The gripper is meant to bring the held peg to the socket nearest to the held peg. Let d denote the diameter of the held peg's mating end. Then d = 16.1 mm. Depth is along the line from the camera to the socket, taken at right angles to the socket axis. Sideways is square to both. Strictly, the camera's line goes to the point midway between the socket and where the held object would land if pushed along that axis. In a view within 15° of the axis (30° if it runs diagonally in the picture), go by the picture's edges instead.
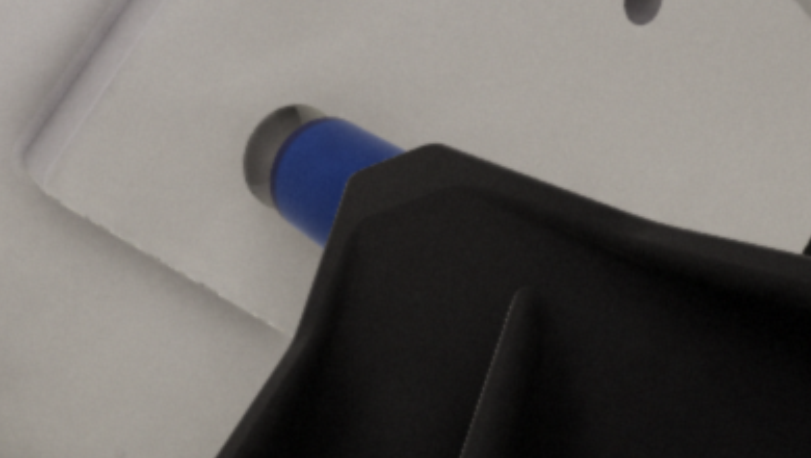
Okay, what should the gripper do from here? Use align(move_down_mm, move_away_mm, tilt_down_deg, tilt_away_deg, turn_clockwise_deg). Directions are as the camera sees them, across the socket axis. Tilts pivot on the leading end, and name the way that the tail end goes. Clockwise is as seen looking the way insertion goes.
align(0.0, 8.2, -1, 0, 0)
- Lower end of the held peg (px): [321, 173]
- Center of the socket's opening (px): [293, 157]
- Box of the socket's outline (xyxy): [244, 105, 340, 209]
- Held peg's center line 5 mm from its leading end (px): [339, 184]
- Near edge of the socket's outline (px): [252, 134]
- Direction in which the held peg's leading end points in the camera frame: [-0.47, -0.22, 0.86]
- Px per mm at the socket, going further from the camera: 5.5
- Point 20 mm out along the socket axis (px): [357, 194]
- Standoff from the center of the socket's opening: 22 mm
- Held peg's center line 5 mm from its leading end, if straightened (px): [339, 183]
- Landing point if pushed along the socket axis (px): [253, 135]
